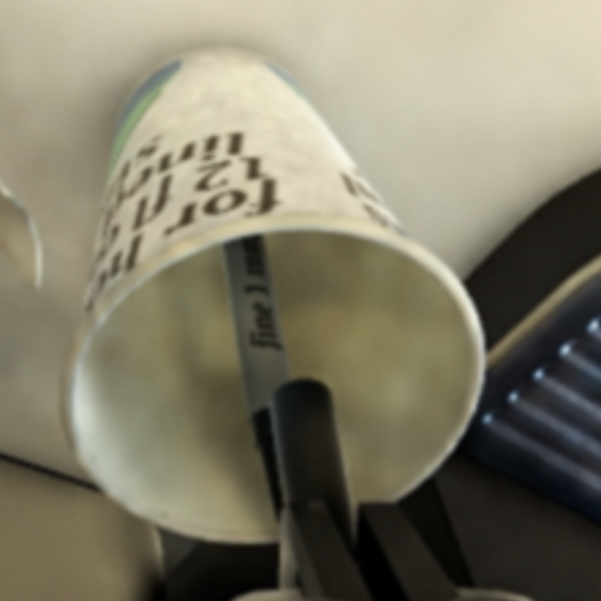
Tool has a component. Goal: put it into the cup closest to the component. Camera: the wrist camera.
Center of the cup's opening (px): [272, 404]
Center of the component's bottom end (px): [301, 402]
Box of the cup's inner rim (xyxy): [75, 231, 471, 537]
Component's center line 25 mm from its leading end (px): [318, 498]
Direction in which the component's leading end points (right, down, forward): [-0.01, -0.67, 0.74]
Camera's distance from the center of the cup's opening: 22.0 cm
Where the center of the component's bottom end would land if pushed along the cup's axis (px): [288, 354]

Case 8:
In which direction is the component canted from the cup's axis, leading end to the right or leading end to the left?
Right

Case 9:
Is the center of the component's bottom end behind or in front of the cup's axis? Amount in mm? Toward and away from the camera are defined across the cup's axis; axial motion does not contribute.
In front, 12.0 mm
